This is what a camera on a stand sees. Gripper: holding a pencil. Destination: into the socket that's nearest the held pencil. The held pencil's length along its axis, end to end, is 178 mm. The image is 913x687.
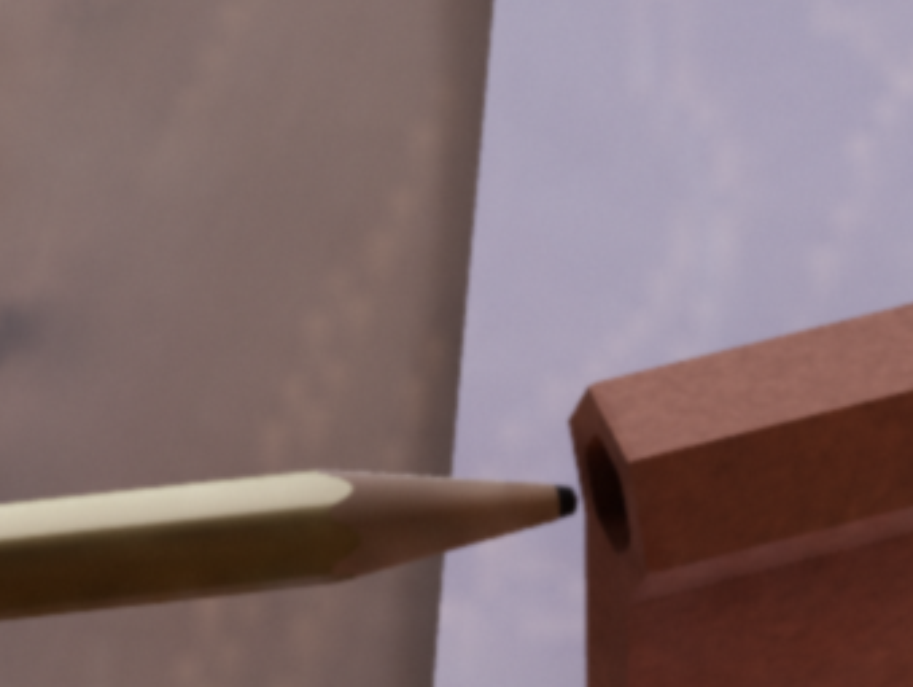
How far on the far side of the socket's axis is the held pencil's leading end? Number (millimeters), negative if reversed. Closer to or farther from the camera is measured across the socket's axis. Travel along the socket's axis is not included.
+0.6
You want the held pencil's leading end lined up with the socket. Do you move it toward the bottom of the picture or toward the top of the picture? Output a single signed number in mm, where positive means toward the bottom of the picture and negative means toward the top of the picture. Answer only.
+0.2
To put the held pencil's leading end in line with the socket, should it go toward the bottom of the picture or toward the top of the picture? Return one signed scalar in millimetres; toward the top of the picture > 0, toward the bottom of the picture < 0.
-0.2
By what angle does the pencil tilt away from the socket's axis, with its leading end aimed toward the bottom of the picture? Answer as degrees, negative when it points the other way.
+8
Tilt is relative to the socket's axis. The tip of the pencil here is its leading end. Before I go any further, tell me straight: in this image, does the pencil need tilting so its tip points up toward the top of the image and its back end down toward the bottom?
Yes
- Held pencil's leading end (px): (578, 499)
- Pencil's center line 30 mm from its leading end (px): (128, 549)
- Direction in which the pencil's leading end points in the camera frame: [0.98, -0.09, 0.19]
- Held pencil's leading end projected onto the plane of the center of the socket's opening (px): (604, 492)
